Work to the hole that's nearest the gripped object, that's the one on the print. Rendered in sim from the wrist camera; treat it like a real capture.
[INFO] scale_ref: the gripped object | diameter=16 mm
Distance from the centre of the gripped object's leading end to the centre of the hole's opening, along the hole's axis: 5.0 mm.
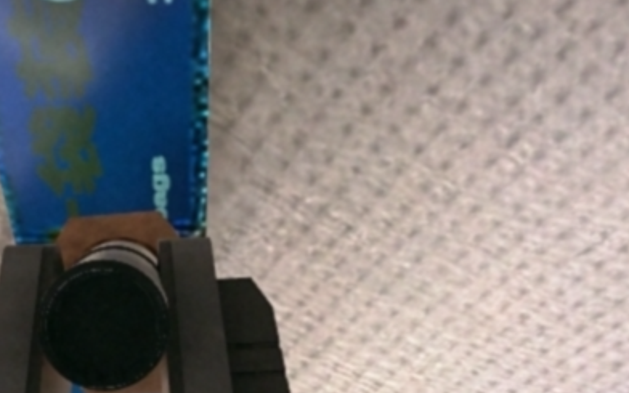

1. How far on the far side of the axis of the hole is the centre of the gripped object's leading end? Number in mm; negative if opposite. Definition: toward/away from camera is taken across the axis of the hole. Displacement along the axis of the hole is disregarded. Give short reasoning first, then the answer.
Leading end at (119, 288), hole at (119, 287)
Gap along the axis ≈ 5.0 mm
Pushed straight in, it lands at (120, 298)
Its miss has a component of 10.8 px closer to the camera
Scale that way ≈ 5.24 px/mm
Offset = 10.8 / 5.24 = 2.1 mm
So: -2.1
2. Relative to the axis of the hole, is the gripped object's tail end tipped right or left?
left
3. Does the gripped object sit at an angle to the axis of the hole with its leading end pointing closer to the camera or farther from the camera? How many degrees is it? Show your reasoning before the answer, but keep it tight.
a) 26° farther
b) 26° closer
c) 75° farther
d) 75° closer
Leading end at (119, 288)
30 mm back along its center line: (110, 310)
If it were straight, that would be at (110, 204)
The difference has a component of 95.4 px closer to the camera
At about 7.35 px/mm, that's 95.4 / 7.35 = 13.0 mm
Its tail end leans asin(13.0 / 30) = 26° that way, so its leading end points farther from the camera
So: a
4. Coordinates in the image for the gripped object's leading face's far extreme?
(113, 241)
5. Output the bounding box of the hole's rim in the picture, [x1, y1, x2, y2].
[64, 236, 174, 340]
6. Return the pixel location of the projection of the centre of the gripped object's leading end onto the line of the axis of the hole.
(117, 277)
